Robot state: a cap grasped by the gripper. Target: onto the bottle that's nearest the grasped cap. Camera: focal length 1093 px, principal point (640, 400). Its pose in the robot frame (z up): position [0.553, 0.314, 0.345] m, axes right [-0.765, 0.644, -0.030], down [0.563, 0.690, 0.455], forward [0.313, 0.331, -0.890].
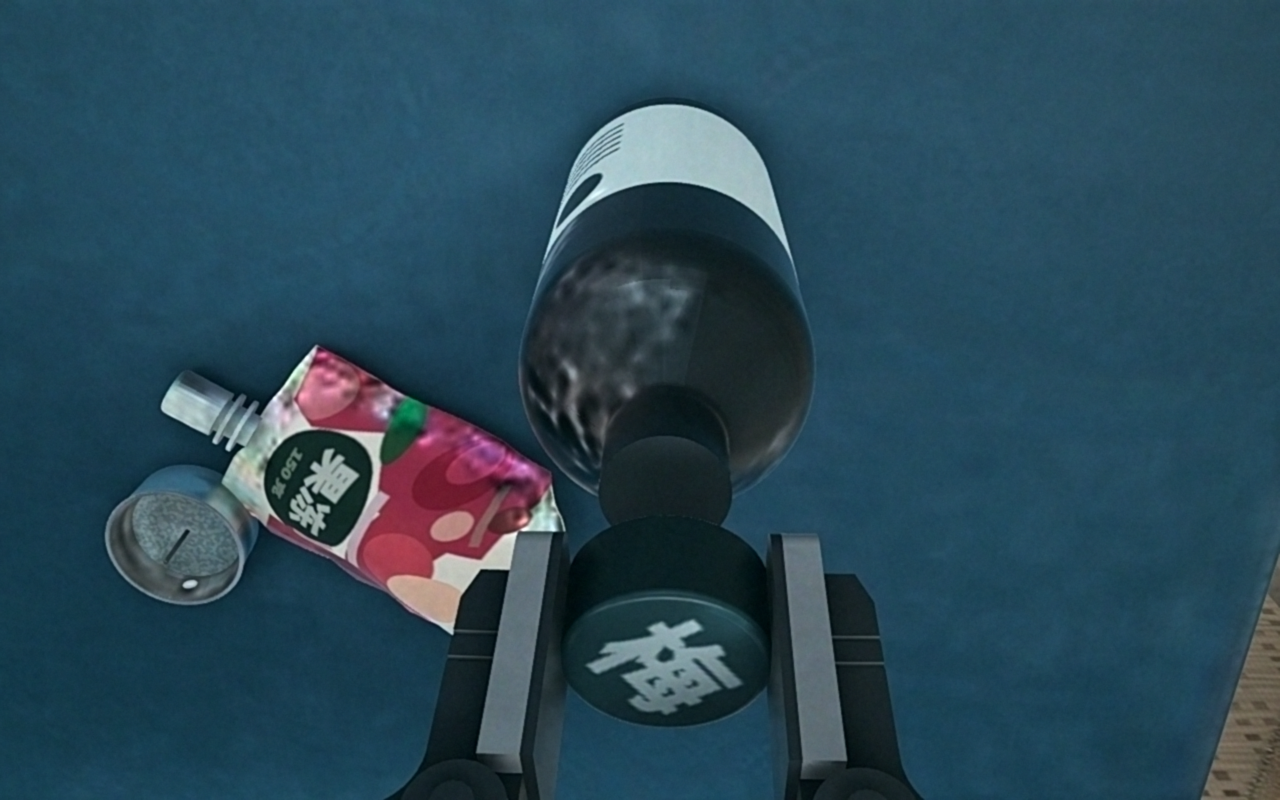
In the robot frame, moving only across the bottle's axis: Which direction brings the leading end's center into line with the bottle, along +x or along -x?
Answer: +x
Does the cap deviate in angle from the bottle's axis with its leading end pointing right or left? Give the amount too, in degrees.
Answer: 0°
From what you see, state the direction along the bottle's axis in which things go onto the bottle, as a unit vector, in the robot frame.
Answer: [0.00, 0.00, -1.00]
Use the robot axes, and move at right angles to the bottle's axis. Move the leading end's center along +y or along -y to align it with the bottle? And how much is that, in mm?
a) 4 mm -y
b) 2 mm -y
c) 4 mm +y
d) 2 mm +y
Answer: c
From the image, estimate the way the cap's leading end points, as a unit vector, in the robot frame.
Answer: [-0.14, -0.15, -0.98]
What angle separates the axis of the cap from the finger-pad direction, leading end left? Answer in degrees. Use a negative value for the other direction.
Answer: 0
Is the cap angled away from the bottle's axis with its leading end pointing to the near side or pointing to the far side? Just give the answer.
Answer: Near side
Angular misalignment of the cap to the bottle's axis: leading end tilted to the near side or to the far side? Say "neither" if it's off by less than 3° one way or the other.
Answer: Near side
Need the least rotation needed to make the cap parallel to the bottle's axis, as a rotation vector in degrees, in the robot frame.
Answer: [9, -8, 0]
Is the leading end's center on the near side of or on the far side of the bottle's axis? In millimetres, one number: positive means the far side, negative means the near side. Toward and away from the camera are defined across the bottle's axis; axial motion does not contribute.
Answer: -6
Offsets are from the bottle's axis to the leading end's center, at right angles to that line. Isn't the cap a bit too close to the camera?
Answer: Yes
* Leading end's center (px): (667, 585)
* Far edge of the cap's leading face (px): (667, 649)
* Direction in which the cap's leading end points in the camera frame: [0.04, -0.63, 0.78]
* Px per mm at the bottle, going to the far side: 4.8
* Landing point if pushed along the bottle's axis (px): (669, 465)
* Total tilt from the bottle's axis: 12°
